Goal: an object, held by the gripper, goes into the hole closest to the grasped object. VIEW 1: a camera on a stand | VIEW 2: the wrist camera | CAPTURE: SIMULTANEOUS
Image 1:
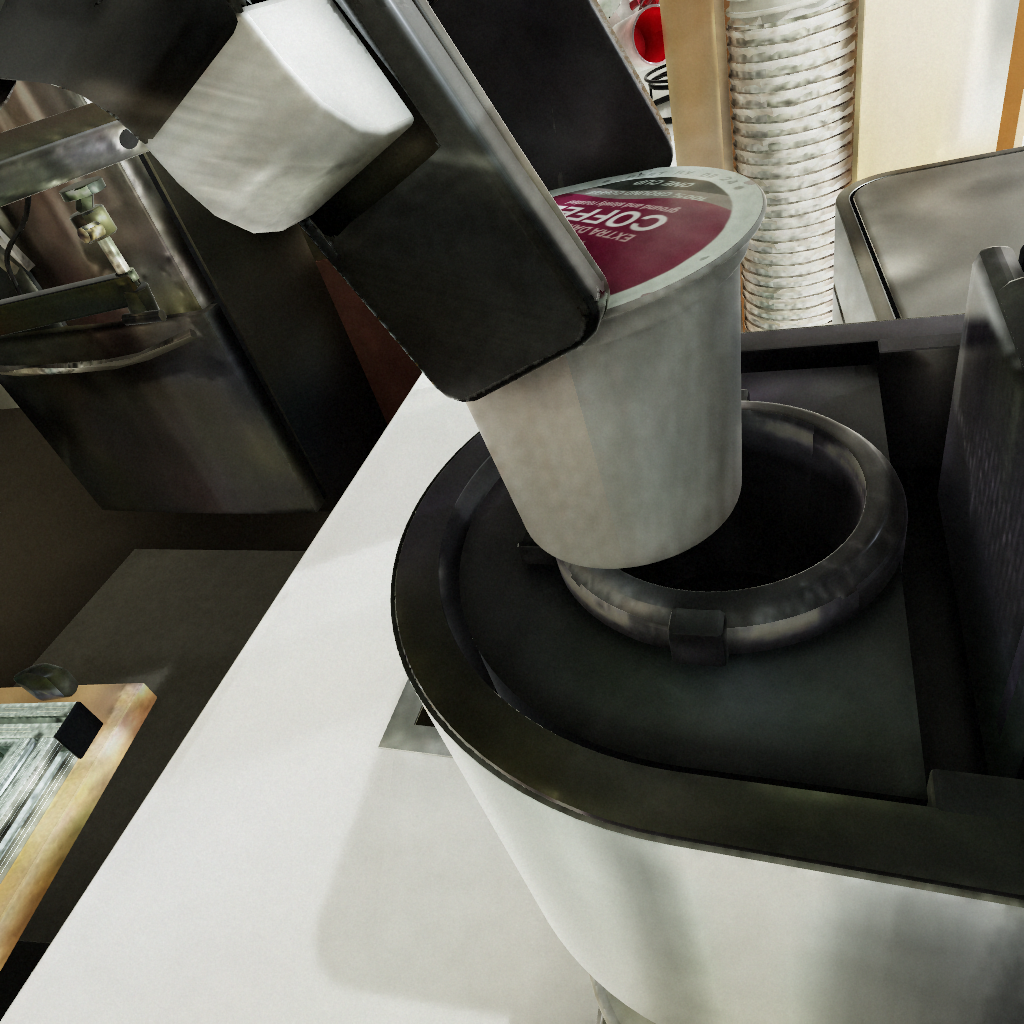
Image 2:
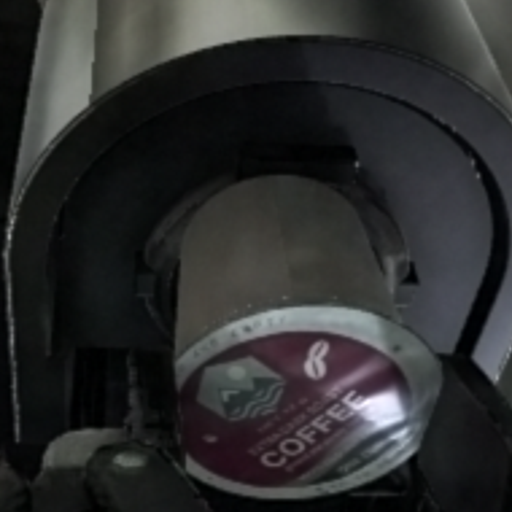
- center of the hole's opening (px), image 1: [714, 487]
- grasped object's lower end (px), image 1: [628, 493]
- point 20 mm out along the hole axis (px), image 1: [703, 387]
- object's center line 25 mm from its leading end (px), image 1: [598, 366]
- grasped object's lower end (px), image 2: [271, 247]
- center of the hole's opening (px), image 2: [275, 291]
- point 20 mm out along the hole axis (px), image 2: [284, 360]
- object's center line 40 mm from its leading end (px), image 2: [294, 391]
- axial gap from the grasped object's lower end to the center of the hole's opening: 2 mm
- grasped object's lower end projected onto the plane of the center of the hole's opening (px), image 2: [270, 242]
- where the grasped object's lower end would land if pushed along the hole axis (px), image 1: [630, 500]

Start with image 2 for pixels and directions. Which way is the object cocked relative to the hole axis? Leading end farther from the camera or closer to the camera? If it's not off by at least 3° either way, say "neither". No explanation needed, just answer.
neither

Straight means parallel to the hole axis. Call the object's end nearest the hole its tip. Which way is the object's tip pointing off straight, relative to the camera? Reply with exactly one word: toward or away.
away

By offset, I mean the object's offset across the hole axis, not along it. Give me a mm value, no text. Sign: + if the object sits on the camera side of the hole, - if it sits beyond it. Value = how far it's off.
14

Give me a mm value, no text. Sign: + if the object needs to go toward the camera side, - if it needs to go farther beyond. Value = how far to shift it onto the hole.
-14

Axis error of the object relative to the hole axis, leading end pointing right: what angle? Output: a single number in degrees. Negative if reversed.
-1

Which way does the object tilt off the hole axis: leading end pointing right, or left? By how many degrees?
left, 1°

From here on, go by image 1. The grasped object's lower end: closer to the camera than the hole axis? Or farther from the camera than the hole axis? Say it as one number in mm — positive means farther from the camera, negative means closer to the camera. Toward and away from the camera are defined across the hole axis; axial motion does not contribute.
0
